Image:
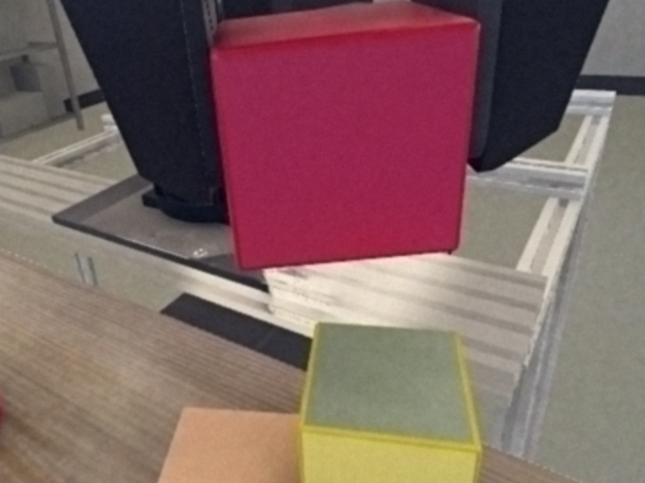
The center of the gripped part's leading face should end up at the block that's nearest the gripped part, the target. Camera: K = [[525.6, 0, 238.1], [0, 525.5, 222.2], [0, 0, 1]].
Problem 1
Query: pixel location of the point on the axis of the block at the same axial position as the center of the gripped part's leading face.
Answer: (390, 215)

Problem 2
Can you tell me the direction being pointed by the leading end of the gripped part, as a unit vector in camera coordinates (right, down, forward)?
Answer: [0.11, 0.88, 0.45]

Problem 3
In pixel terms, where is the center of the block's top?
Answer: (385, 373)

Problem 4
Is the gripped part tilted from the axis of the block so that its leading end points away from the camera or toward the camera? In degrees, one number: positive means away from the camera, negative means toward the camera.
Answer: 0

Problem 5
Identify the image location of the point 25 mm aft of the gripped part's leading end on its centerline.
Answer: (326, 57)

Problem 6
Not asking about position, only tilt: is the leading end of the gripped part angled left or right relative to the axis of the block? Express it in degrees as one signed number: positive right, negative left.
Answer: 0

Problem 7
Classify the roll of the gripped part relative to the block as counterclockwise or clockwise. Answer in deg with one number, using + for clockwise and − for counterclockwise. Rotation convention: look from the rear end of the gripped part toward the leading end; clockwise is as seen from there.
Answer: -14

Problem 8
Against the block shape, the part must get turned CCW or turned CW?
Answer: CW

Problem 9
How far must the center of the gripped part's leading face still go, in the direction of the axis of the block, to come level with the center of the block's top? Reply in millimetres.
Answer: 33.1 mm

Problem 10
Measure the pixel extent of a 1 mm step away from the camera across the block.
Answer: 3.8

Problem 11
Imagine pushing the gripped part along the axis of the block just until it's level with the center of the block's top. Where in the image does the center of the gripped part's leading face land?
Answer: (335, 373)

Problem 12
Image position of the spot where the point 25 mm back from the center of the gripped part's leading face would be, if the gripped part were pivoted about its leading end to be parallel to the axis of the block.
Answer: (327, 57)

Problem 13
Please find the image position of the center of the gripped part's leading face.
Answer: (331, 217)

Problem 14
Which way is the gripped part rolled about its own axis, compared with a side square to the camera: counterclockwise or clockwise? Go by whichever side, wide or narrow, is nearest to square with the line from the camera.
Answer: Counterclockwise

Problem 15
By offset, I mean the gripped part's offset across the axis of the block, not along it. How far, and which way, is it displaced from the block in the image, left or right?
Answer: 9.2 mm left

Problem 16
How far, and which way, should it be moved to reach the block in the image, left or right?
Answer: 9.2 mm right

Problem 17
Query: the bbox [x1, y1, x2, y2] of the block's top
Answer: [295, 319, 484, 451]
